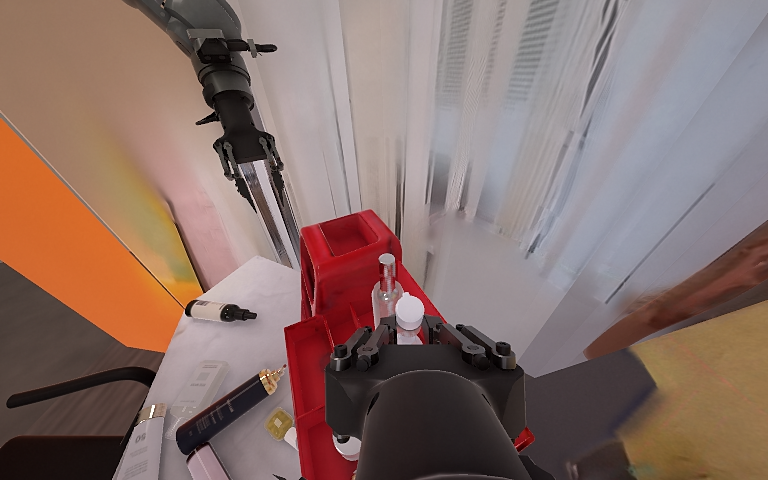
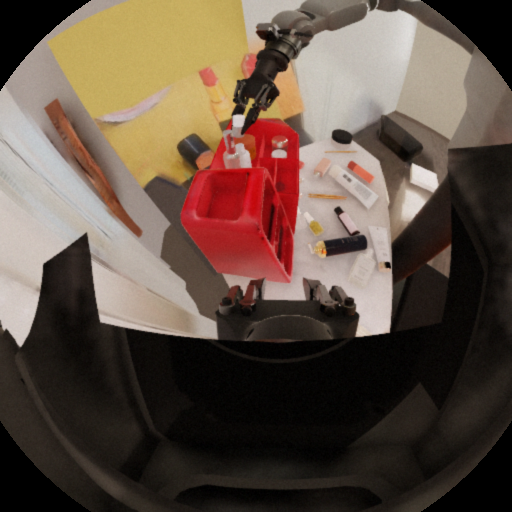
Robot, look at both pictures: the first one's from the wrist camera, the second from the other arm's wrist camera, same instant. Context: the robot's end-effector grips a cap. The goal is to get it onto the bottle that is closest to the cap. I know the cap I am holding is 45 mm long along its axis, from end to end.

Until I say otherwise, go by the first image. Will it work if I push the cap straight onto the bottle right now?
No. Tilt the cap's upper end 15° farther from the camera, pivoting on its lower end. Move the cap 2 mm farther from the camera. Then push it straight on.
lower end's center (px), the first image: (408, 324)
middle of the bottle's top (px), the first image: (407, 335)
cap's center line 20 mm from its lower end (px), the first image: (408, 317)
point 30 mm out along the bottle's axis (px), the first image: (408, 319)
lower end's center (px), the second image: (238, 135)
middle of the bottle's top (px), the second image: (239, 145)
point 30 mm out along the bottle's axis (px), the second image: (237, 134)
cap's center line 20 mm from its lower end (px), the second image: (238, 127)
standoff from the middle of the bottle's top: 25 mm
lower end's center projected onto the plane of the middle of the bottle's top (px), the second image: (239, 145)
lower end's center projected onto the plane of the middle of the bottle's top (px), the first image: (407, 337)
